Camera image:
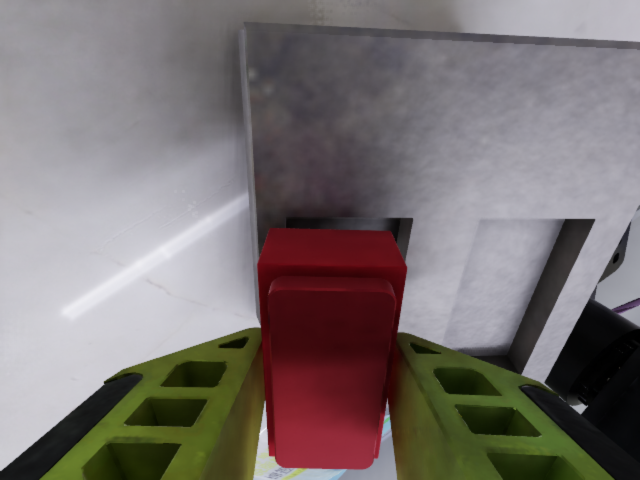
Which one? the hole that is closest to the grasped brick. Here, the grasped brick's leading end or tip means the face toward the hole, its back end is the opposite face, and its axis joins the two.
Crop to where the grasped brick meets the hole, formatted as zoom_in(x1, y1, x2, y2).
zoom_in(150, 120, 500, 470)
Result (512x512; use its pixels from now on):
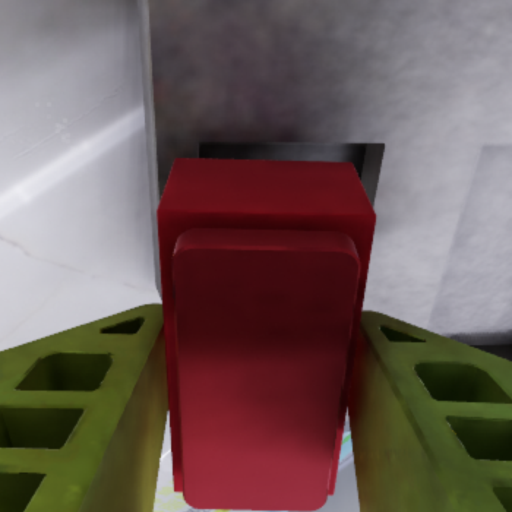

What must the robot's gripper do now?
Tilt the grasped brick's back end 3.6 degrees to the right and 4.6 degrees away from the viewer, pivoting on its leading end. Shift the grasped brick 5.5 mm to the right and 3.2 mm away from the viewer. Then push it straight in.

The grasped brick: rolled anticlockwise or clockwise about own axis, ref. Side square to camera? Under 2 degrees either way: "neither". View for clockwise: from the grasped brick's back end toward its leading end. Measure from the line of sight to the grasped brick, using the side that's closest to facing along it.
clockwise
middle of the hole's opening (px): (280, 280)
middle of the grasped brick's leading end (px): (258, 302)
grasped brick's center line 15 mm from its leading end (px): (259, 357)
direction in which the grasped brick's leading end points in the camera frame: [0.00, -0.43, 0.90]
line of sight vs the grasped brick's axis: 39.5 degrees
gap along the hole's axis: 9.1 mm
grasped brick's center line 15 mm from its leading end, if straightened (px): (265, 361)
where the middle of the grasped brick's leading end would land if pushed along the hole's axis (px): (254, 273)
